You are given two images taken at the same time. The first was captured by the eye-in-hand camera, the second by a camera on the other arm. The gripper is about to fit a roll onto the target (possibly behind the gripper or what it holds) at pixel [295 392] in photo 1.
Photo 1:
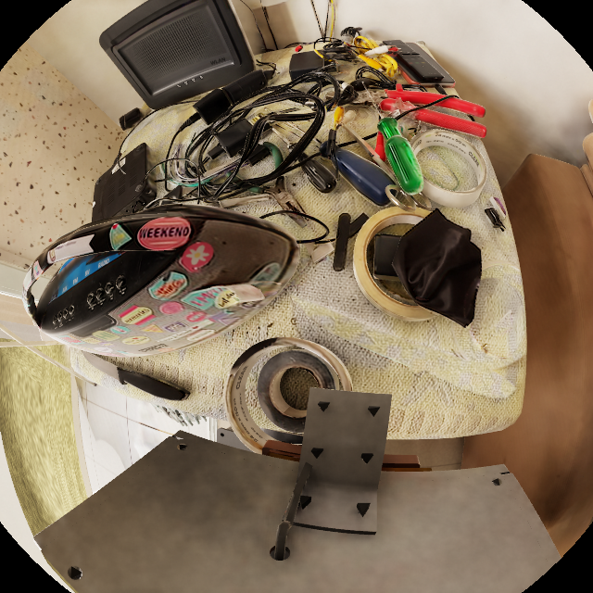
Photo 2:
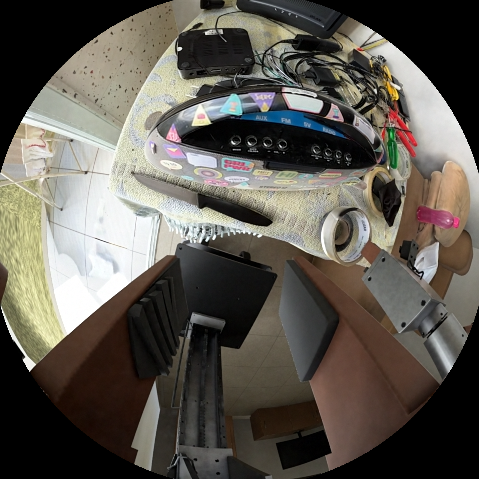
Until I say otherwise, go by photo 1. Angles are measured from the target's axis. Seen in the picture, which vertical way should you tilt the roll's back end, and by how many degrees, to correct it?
Down, 2.8°
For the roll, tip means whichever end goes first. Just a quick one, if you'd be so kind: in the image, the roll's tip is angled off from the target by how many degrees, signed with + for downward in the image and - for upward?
+2.8°
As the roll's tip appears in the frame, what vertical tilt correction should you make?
Tip tilted up
